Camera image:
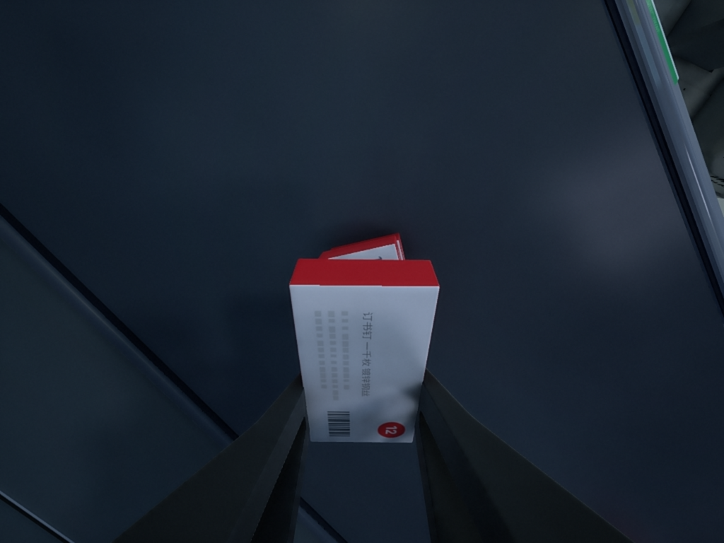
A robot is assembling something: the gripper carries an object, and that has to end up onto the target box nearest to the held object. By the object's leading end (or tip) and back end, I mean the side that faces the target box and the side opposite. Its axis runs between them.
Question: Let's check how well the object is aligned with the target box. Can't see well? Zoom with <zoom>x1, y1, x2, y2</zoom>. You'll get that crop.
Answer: <zoom>180, 40, 570, 430</zoom>
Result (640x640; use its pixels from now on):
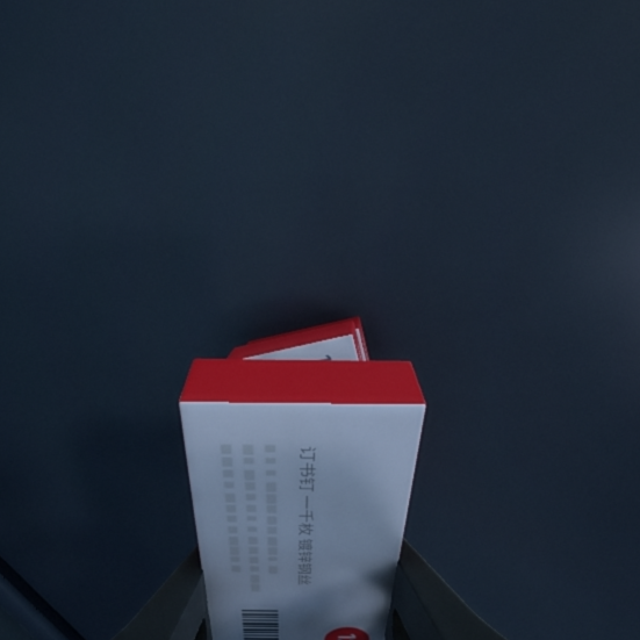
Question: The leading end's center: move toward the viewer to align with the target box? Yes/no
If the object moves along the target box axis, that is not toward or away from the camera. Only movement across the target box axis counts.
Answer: No
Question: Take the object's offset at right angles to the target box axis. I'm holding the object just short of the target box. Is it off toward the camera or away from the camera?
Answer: It's off toward the camera.
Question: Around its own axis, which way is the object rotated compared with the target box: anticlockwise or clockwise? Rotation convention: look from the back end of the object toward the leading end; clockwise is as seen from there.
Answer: Clockwise
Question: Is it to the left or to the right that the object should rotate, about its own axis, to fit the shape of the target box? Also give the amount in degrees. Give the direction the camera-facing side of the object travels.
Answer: Left, 16.5°
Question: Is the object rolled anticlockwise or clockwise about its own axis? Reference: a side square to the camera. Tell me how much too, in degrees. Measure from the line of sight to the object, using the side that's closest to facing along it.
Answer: Clockwise, 0.6°
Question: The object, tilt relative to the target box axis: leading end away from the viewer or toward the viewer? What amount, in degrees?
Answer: Toward, 9.4°
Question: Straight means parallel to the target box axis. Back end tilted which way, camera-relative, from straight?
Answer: Away from the camera.
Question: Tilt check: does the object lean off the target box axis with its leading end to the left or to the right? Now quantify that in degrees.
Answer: Left, 7.9°
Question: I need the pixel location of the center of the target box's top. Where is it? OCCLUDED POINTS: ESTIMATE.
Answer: (317, 457)
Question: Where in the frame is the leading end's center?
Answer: (299, 504)
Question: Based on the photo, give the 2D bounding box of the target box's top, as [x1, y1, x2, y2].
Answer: [221, 331, 404, 559]
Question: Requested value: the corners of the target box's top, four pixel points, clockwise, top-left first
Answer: (221, 361), (353, 331), (404, 543), (288, 559)
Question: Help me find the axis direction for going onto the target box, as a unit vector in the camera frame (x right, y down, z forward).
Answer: [0.12, -0.37, 0.92]
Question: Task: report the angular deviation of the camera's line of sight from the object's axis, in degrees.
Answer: 45.9°
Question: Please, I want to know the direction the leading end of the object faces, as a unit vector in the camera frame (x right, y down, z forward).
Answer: [0.00, -0.53, 0.85]
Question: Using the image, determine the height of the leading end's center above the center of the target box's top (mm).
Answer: 42.5 mm
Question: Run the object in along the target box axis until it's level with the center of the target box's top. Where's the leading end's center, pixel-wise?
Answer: (317, 413)
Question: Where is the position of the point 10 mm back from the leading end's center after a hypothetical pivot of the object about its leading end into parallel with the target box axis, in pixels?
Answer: (293, 536)
